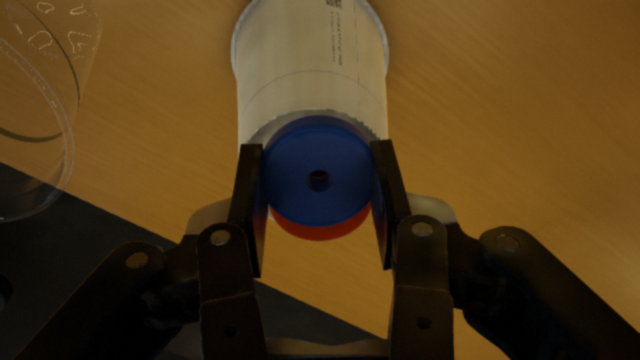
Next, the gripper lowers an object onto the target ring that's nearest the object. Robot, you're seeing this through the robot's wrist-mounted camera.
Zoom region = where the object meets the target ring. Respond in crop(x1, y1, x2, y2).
crop(210, 0, 510, 300)
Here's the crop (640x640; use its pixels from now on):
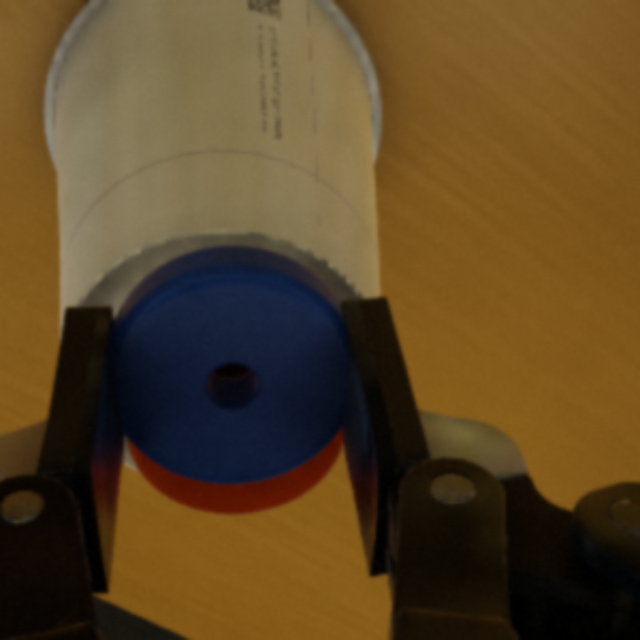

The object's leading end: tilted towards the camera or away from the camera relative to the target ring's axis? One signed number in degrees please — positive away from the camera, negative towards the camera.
6

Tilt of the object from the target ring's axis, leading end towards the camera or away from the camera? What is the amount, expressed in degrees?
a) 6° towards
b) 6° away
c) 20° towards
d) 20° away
b

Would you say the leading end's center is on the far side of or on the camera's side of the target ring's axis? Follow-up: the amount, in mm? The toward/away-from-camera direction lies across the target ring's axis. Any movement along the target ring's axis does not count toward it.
Camera's side, 21.5 mm

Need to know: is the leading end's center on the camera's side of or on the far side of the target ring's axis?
Camera's side

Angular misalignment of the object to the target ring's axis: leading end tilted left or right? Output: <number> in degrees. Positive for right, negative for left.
0

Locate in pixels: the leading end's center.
[230, 352]

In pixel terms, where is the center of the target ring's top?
[236, 440]

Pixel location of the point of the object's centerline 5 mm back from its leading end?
[231, 369]

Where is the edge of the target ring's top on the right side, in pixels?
[345, 435]

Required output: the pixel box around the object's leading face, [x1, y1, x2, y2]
[109, 242, 351, 451]

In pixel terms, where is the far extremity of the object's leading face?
[235, 451]

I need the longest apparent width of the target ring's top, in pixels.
217 px

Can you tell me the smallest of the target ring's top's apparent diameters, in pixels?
165 px

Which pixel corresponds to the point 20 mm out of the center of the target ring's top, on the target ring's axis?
[240, 525]

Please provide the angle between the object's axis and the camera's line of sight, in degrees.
30°

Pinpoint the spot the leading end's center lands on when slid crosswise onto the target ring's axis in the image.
[237, 456]

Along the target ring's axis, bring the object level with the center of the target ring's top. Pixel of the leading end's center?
[230, 337]

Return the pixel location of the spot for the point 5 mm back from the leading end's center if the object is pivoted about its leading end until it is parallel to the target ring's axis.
[231, 372]
